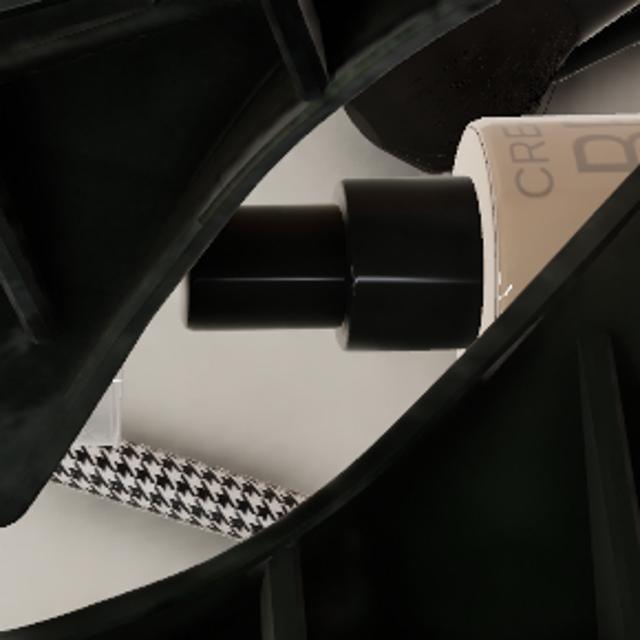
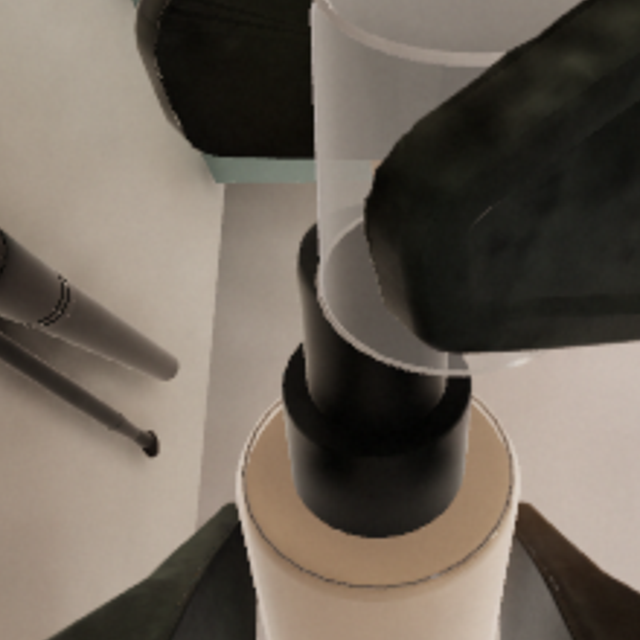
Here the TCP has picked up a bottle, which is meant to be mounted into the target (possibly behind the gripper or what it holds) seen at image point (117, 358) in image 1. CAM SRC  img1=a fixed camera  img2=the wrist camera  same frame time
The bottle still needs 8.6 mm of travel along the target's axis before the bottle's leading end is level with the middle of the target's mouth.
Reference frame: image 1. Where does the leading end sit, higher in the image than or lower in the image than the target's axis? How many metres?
higher, 0.0114 m

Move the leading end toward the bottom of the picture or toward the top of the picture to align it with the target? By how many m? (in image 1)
down, 0.0114 m

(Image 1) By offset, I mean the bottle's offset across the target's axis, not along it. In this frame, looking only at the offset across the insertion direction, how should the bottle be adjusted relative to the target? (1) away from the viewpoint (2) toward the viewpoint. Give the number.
2

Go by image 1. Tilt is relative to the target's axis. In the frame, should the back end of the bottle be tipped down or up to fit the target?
down

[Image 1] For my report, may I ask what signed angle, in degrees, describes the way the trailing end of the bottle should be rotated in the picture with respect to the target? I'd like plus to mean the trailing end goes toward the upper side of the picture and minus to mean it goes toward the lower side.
-2°

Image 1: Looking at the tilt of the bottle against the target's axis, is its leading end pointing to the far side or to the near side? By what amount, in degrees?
near side, 1°

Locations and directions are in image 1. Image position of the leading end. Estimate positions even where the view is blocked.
(180, 269)

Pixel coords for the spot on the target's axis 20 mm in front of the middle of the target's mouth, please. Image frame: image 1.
(276, 360)

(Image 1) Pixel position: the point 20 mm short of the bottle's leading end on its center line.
(334, 265)

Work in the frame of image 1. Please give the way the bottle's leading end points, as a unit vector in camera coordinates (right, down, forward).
[-1.00, 0.03, -0.05]

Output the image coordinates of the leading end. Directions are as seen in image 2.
(374, 248)

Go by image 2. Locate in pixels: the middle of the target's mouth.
(450, 279)

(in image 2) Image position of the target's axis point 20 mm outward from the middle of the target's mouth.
(442, 429)

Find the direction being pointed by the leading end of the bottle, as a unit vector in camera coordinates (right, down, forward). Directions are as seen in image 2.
[0.02, -0.68, -0.73]

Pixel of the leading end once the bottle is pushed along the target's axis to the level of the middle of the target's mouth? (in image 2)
(373, 178)

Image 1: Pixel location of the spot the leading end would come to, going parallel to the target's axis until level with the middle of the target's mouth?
(113, 269)
